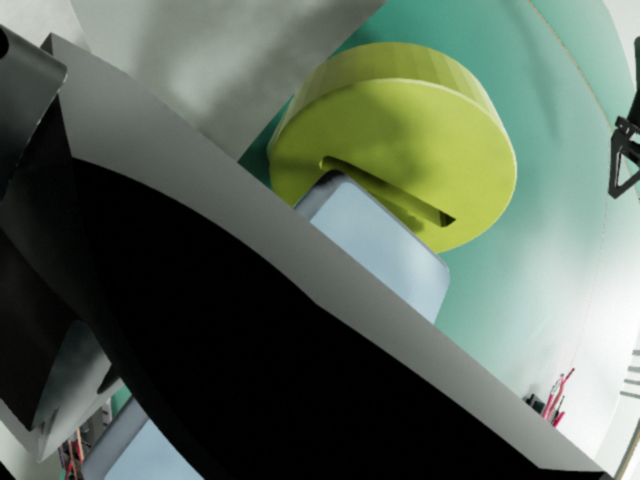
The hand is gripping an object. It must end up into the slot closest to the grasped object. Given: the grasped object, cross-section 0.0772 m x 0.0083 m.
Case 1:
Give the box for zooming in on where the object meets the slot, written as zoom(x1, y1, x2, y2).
zoom(290, 100, 550, 360)
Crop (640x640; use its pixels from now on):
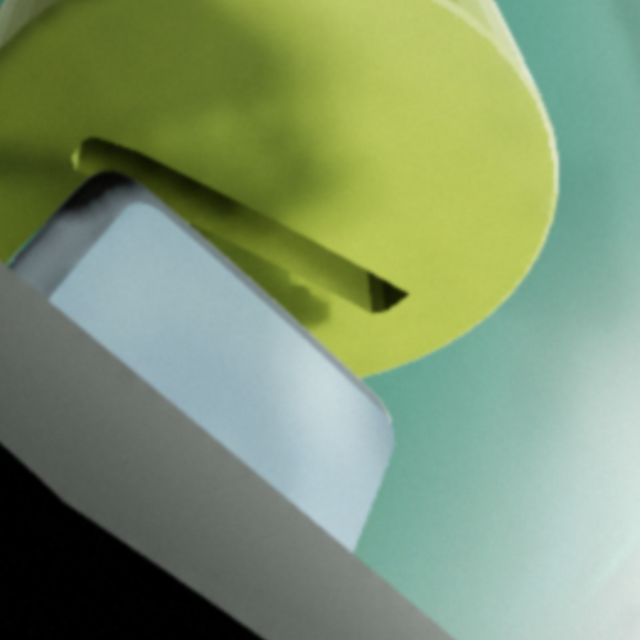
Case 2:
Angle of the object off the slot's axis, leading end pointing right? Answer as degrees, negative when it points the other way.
22
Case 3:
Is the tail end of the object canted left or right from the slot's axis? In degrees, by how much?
22° left
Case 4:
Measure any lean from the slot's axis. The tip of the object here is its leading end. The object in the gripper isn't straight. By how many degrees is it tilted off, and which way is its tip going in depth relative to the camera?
9°, tip away from the camera
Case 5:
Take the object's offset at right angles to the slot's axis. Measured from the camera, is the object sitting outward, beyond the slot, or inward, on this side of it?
Outward
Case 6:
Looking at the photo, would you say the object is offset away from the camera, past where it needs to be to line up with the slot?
Yes
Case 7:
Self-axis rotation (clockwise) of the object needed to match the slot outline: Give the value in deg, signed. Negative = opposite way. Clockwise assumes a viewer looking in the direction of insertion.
1
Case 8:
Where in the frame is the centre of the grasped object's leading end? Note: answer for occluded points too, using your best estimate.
[256, 296]
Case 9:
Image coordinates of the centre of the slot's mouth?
[255, 232]
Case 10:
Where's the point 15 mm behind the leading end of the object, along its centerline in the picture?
[225, 349]
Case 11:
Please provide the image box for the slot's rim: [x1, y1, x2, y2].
[71, 137, 402, 312]
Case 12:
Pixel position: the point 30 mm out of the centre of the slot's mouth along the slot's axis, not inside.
[254, 358]
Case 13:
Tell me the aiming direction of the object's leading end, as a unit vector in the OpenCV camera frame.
[0.52, -0.67, 0.53]
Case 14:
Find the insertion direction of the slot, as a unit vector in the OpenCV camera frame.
[0.14, -0.83, 0.54]
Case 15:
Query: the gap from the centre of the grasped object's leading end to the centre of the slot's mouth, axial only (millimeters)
15
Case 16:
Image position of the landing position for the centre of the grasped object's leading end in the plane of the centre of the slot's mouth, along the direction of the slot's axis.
[256, 238]
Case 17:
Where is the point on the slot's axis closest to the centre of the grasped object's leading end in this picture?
[255, 290]
